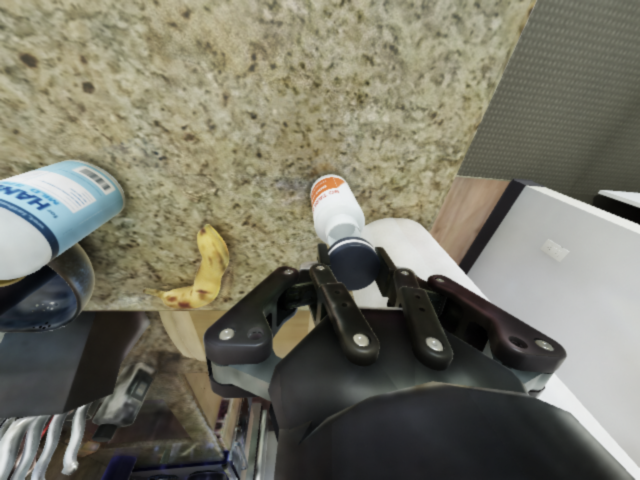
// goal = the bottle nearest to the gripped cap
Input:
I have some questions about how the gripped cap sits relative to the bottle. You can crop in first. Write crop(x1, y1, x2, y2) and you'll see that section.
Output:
crop(300, 210, 400, 310)
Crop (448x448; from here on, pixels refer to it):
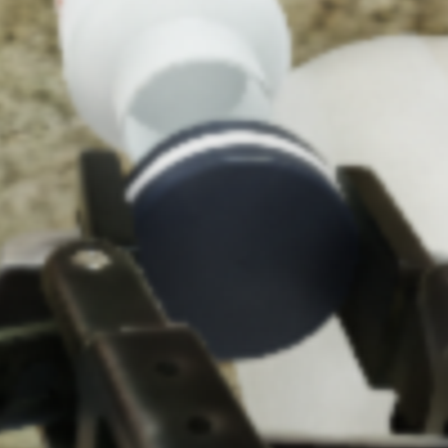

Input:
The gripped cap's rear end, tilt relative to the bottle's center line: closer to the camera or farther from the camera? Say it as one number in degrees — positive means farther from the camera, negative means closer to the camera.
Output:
-10

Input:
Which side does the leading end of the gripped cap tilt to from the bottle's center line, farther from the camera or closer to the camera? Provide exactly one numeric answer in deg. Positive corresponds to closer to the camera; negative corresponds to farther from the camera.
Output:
-10

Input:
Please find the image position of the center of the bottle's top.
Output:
(197, 123)

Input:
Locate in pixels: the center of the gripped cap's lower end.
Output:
(226, 221)

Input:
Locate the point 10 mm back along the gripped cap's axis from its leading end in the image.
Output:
(235, 252)

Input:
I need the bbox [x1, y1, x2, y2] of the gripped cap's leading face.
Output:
[112, 118, 340, 314]

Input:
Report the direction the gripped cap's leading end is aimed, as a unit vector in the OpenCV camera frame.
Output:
[-0.02, -0.44, 0.90]

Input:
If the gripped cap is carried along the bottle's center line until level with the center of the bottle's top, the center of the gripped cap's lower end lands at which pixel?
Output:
(192, 115)
